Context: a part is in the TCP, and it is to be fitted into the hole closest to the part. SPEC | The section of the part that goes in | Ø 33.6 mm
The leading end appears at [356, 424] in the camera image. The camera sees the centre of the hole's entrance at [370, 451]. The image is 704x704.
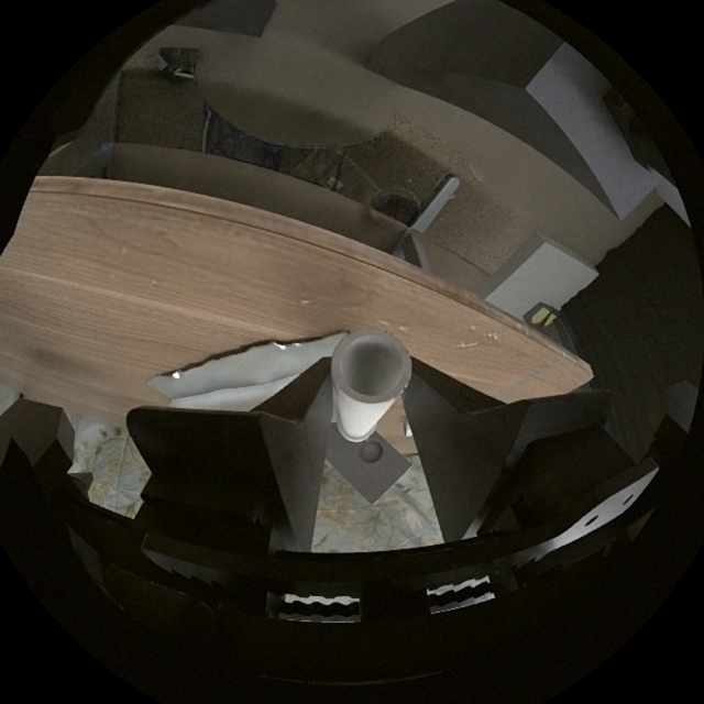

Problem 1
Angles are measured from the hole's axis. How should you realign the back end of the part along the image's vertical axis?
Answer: Tilt it up
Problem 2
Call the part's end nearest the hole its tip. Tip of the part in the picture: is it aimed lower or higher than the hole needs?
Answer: higher
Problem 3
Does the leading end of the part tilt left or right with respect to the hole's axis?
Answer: Left
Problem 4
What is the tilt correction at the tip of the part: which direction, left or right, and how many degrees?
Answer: Right, 6°
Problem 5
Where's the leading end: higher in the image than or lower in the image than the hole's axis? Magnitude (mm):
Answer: 3.8 mm higher
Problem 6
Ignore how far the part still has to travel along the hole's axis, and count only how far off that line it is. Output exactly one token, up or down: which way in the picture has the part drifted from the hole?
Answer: up
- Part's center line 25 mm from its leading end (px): [356, 421]
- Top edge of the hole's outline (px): [370, 438]
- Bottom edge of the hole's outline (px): [370, 463]
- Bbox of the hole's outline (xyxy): [358, 438, 383, 463]
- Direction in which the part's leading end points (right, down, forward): [-0.01, 0.36, 0.93]
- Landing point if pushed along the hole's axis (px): [364, 448]
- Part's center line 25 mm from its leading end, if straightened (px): [353, 416]
